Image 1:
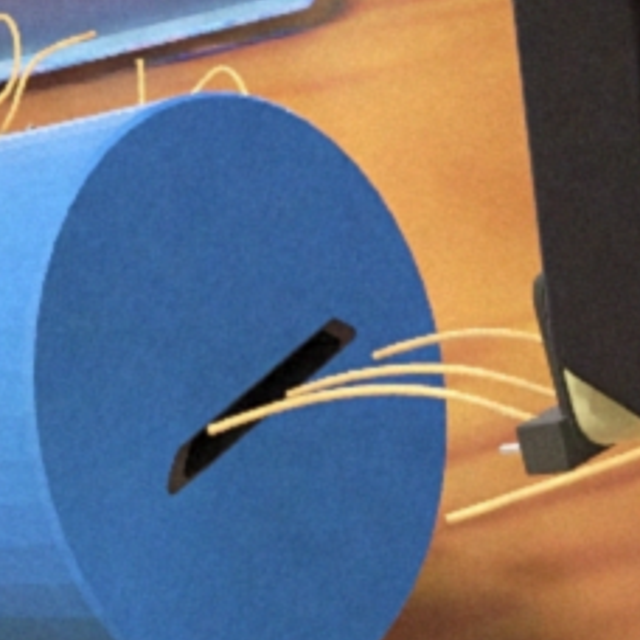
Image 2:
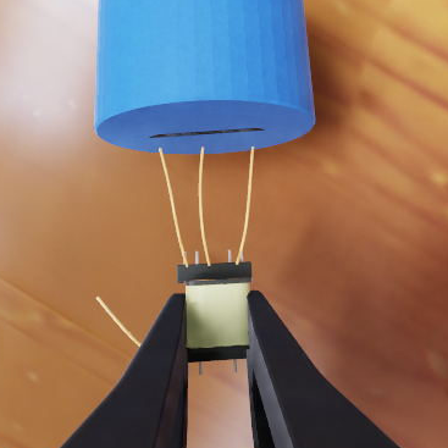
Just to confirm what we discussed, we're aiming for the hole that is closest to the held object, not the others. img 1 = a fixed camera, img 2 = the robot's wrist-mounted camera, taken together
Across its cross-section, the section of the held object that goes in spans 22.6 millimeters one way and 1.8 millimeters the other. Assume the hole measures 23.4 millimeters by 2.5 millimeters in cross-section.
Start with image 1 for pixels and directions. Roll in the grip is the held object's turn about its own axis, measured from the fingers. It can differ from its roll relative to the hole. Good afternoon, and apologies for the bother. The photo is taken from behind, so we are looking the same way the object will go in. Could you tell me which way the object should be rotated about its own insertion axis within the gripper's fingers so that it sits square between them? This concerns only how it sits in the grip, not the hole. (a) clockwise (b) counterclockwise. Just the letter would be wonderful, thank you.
b
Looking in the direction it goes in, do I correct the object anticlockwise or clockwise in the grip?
anticlockwise
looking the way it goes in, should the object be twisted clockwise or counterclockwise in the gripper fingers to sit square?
counterclockwise
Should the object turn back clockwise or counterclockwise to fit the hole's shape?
counterclockwise
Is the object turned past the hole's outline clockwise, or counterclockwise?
clockwise
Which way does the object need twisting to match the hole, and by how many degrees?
Counterclockwise, 13°
